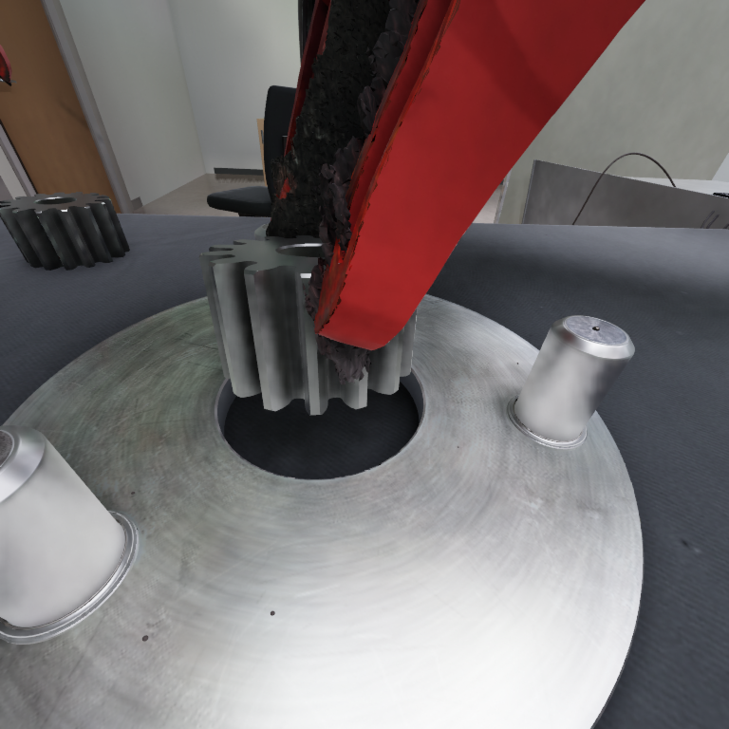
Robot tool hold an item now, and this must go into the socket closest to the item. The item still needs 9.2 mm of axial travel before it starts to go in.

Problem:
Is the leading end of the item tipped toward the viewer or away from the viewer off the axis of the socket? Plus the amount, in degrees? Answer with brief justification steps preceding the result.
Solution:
If it were straight, the item would be seen about 53° from end-on
It's seen about 62° from end-on
Its rear end leans 62 - 53 = 9° away from the viewer, so its leading end points toward the viewer
Answer: toward, 9°
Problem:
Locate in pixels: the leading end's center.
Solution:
(320, 361)
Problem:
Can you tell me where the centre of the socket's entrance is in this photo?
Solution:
(323, 389)
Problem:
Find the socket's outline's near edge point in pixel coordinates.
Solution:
(327, 478)
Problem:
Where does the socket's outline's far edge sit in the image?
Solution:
(321, 335)
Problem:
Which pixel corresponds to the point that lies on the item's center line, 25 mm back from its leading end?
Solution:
(315, 250)
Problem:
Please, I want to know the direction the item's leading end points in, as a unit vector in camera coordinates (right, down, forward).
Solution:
[-0.03, 0.88, 0.48]
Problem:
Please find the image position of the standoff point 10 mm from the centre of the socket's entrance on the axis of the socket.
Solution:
(322, 357)
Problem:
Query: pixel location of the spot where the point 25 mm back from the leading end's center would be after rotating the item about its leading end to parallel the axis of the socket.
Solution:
(315, 256)
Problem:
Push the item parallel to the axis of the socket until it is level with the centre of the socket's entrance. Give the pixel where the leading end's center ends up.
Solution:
(321, 390)
